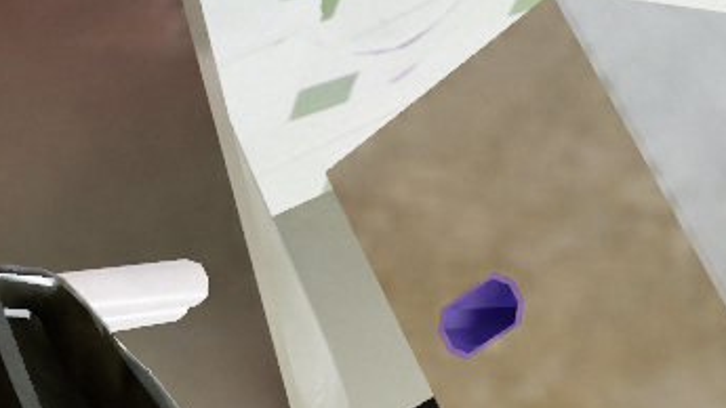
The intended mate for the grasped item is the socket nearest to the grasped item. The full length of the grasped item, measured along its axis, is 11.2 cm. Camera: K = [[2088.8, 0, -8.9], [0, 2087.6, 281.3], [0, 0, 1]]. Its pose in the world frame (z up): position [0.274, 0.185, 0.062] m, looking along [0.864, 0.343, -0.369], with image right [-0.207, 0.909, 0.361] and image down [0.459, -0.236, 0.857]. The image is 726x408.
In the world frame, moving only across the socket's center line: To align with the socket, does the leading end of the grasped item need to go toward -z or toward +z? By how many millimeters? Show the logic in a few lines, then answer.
Move toward the bottom of the picture ≈ 2.8 mm, along [0.44, -0.21, 0.88]
Move further from the camera ≈ -1.9 mm, along [0.79, -0.37, -0.48]
z: 2.8 × 0.88 + -1.9 × -0.48 = 3.4 mm
=> +z, 3.4 mm
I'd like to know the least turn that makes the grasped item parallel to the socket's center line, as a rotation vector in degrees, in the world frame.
[4, -2, 0]
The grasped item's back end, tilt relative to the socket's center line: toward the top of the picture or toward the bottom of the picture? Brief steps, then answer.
Leading end at (181, 289)
10 mm back along its center line: (82, 303)
If it were straight, that would be at (77, 293)
The difference has a component of 11.0 px toward the bottom of the picture
At about 15.48 px/mm, that's 11.0 / 15.48 = 0.7 mm
Its back end leans asin(0.7 / 10) = 4° that way, so its leading end points toward the top of the picture
=> down
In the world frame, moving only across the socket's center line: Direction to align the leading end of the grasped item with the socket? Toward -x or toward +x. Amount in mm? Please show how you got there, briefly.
Move toward the bottom of the picture ≈ 2.8 mm, along [0.44, -0.21, 0.88]
Move further from the camera ≈ -1.9 mm, along [0.79, -0.37, -0.48]
x: 2.8 × 0.44 + -1.9 × 0.79 = -0.3 mm
=> -x, 0.3 mm
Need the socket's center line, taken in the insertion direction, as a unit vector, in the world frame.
[0.43, 0.90, 0.00]
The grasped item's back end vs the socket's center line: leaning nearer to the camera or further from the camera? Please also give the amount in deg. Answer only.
nearer, 2 deg
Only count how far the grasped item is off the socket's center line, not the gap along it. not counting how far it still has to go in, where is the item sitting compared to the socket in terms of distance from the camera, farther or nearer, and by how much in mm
farther, 1.9 mm
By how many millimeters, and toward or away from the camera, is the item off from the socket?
1.9 mm away from the camera.
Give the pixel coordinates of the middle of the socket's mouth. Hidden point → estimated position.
(480, 316)
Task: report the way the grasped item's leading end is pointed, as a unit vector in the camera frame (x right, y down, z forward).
[0.70, -0.09, 0.71]
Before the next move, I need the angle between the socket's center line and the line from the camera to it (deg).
34 deg
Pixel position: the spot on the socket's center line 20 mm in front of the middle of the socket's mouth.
(318, 324)
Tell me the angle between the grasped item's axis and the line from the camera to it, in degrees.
40 deg
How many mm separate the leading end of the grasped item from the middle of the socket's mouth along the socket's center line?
32.1 mm
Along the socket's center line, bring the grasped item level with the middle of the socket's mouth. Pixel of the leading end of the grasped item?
(457, 281)
